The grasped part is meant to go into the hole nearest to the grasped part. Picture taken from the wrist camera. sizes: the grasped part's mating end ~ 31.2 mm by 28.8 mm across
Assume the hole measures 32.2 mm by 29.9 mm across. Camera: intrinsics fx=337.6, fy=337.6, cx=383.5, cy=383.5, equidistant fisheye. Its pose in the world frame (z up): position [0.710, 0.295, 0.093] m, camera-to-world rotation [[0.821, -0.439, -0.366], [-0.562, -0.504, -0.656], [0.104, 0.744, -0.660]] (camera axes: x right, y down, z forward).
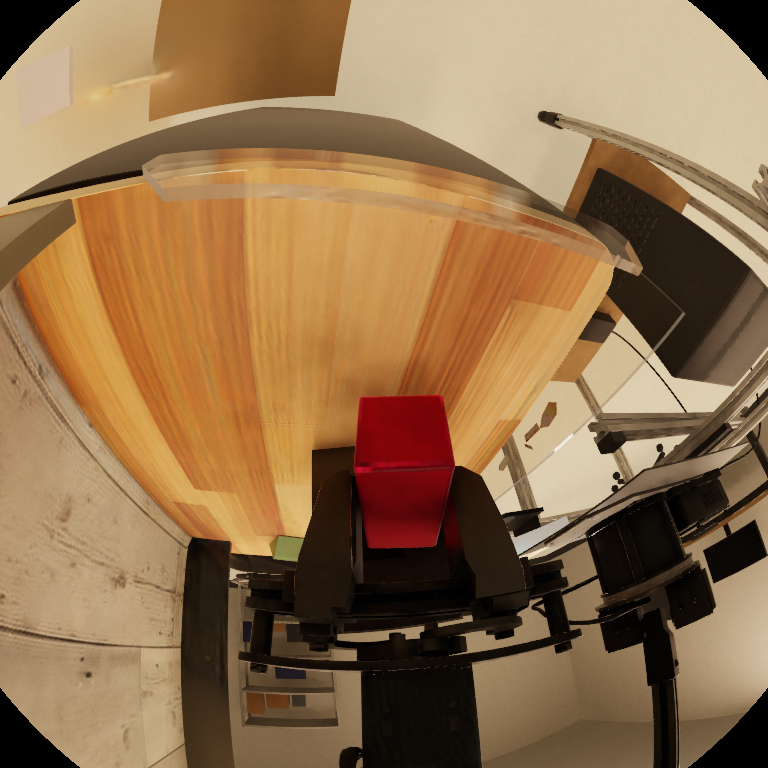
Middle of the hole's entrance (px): [369, 526]
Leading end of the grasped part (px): [401, 517]
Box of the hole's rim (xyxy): [335, 491, 406, 562]
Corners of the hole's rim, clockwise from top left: [335, 497], [397, 491], [406, 556], [338, 562]
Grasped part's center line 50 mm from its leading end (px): [402, 448]
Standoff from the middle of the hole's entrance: 5.1 mm
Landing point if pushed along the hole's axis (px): [400, 520]
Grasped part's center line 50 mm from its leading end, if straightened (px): [402, 467]
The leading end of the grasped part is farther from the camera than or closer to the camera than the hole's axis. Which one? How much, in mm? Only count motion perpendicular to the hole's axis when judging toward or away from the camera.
Farther, 1.2 mm
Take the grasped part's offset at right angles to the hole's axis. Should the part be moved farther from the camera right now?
No
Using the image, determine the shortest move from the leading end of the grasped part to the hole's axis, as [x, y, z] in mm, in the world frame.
[-12.4, 7.9, 1.1]
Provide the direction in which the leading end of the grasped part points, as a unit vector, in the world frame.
[-0.55, -0.82, 0.14]
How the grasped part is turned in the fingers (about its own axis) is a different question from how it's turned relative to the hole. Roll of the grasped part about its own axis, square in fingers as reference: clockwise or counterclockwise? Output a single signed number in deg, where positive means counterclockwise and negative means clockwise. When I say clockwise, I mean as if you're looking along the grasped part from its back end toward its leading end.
-1.9
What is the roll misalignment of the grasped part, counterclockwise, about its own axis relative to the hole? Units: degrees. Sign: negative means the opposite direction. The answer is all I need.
-6.1
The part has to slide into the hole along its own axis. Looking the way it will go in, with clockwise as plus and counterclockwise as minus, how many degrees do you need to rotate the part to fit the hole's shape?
-6.1°
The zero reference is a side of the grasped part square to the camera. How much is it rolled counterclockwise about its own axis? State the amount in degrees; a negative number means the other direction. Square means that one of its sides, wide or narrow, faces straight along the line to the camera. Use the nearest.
2.8
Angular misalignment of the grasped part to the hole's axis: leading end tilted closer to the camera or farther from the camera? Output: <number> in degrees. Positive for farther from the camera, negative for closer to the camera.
-8.3
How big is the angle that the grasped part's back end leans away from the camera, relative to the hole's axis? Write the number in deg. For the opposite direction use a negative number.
8.3
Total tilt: 8.4°
